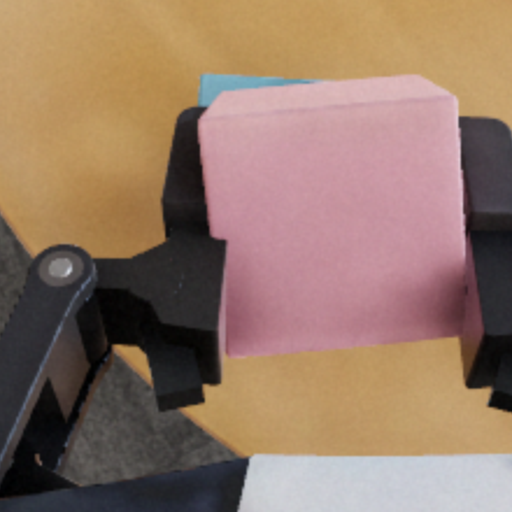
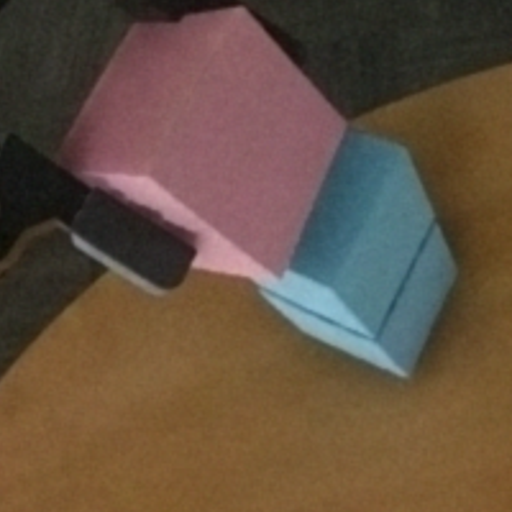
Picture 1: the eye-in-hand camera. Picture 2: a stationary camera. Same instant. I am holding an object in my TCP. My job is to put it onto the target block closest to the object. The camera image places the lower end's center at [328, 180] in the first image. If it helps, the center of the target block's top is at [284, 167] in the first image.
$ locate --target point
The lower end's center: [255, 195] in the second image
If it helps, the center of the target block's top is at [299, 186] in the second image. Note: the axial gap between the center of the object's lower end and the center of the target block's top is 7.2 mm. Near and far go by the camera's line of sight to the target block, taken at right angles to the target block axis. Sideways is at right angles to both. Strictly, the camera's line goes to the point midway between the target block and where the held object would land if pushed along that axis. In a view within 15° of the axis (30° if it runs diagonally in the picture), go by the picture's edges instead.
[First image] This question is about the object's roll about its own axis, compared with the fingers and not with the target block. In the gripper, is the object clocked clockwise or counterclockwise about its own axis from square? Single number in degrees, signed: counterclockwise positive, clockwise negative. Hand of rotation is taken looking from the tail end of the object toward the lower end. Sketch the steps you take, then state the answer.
Across its lower end, its midline runs from [230, 189] to [426, 171]
Square in the fingers, that would run from [229, 175] to [426, 184]
So it's rolled about 8° counterclockwise
=> 8
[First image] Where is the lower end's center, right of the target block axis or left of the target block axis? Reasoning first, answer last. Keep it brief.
Lower end at [328, 180], target block at [284, 167]
Gap along the axis ≈ 7.2 mm
Pushed straight on, it lands at [326, 186]
Its miss has a component of 42.0 px right
Scale that way ≈ 6.23 px/mm
Offset = 42.0 / 6.23 = 6.7 mm
=> right
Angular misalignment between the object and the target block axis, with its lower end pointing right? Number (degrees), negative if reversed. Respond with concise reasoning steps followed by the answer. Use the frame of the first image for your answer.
Lower end at [328, 180]
30 mm back along its center line: [338, 232]
If it were straight, that would be at [339, 142]
The difference has a component of 0.3 px left
At about 8.56 px/mm, that's 0.3 / 8.56 = 0.0 mm
Its tail end leans asin(0.0 / 30) = 0° that way
=> 0
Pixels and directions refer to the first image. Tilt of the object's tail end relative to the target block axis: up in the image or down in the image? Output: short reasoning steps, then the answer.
Lower end at [328, 180]
30 mm back along its center line: [338, 232]
If it were straight, that would be at [339, 142]
The difference has a component of 88.0 px down in the image
At about 8.49 px/mm, that's 88.0 / 8.49 = 10.4 mm
Its tail end leans asin(10.4 / 30) = 20° that way, so its lower end points up in the image
=> down
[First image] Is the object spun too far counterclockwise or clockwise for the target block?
Counterclockwise
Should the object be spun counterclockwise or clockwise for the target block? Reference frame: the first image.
Clockwise
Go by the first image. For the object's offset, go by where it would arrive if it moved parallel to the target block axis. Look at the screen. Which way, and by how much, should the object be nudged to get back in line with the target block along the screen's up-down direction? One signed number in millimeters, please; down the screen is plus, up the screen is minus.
-3.0 mm
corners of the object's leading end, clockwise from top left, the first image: [219, 91], [419, 73], [431, 264], [240, 282]
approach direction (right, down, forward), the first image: [-0.04, 0.16, 0.99]
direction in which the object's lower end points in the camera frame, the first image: [-0.04, -0.19, 0.98]
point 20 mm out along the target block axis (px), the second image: [261, 130]
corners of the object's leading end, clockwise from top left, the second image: [235, 124], [349, 123], [282, 283], [169, 263]
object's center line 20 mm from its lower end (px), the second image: [179, 128]
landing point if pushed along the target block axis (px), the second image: [269, 213]
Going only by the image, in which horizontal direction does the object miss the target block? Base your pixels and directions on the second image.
Leftward
